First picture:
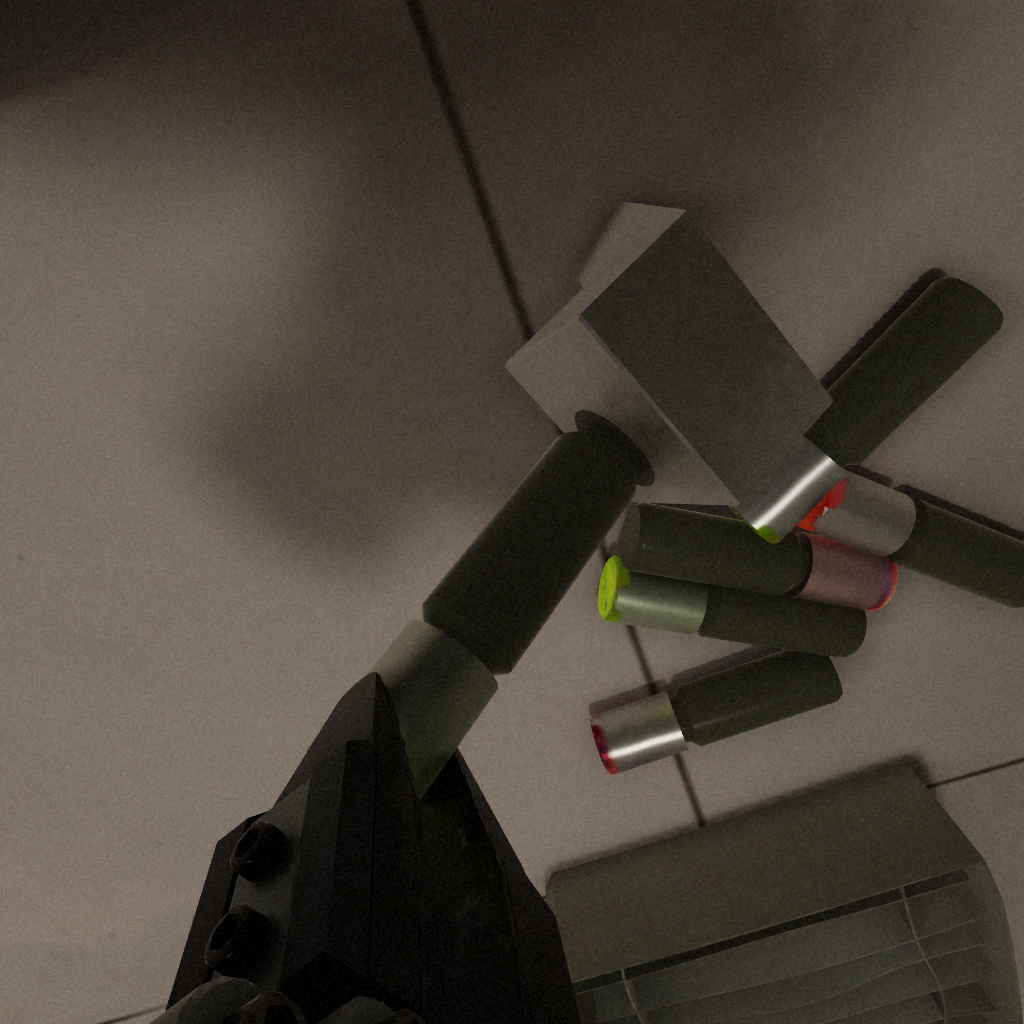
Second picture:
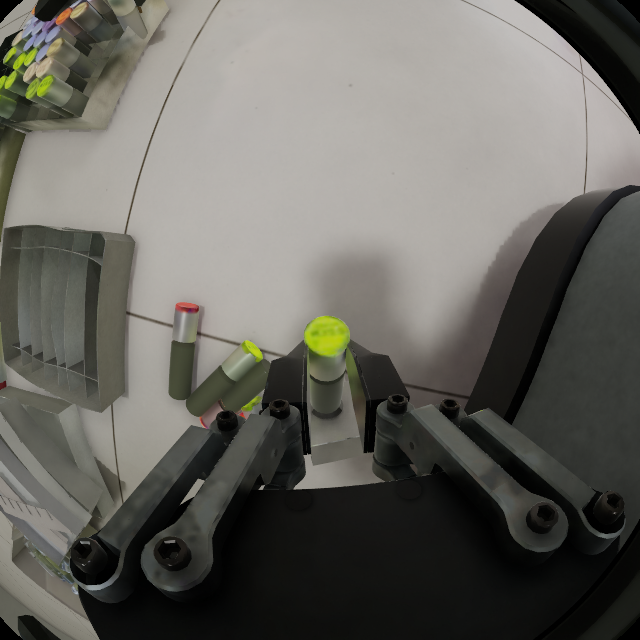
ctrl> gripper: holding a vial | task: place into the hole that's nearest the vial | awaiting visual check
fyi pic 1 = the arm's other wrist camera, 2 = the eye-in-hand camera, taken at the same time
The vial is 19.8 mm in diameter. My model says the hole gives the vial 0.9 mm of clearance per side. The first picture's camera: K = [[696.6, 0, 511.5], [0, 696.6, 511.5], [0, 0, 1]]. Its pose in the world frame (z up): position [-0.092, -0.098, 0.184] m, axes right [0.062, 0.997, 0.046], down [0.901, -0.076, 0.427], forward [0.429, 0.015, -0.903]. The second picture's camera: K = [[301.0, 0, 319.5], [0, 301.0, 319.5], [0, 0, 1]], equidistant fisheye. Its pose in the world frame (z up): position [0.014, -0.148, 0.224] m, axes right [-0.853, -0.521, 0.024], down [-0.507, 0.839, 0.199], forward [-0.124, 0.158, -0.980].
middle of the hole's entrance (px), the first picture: (613, 449)
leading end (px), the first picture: (598, 462)
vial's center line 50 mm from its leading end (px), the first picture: (455, 652)
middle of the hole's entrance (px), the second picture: (326, 405)
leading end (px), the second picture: (325, 400)
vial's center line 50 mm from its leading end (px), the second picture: (326, 364)
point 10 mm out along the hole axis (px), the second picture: (326, 396)
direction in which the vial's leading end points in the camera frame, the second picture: [0.01, 0.59, 0.81]
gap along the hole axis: 0.0039 m
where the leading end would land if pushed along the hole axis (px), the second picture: (325, 403)
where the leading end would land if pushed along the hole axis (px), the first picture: (610, 449)
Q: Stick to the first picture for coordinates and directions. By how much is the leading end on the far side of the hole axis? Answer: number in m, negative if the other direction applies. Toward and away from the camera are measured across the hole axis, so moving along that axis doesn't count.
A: 0.0016
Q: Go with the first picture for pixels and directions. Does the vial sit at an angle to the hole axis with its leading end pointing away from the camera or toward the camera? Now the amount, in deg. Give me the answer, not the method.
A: away, 16°
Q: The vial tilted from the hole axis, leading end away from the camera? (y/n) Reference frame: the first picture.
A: yes
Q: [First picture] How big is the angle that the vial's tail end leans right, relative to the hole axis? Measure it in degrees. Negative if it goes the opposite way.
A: 6
